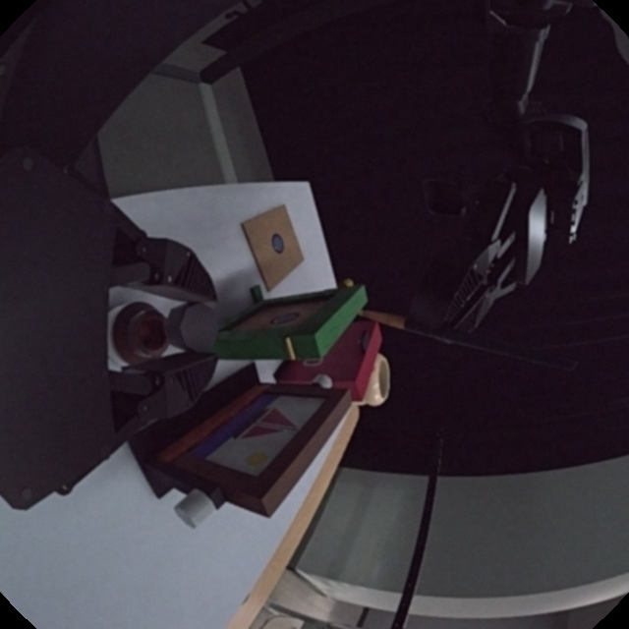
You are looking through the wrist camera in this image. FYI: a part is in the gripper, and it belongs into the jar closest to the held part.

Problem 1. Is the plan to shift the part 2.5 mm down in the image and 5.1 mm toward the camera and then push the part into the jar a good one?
No. Swing the part's rear end 4° up in the image, pivoting on its leading end. Then make that move, and push it straight in.
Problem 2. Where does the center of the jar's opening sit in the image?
(153, 333)
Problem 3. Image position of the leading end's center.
(175, 327)
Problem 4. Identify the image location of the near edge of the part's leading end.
(163, 328)
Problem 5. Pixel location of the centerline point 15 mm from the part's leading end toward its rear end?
(187, 327)
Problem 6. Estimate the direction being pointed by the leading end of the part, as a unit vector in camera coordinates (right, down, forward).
[-0.88, 0.03, 0.47]
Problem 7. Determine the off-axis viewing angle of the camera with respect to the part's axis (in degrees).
34°
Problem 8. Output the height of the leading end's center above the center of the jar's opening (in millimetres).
22.5 mm
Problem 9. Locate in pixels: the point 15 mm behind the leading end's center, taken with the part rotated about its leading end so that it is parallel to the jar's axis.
(187, 325)
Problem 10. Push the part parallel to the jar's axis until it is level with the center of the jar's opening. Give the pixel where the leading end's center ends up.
(158, 329)
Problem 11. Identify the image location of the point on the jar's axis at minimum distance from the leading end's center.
(169, 331)
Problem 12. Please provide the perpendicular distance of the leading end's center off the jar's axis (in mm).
5.7 mm
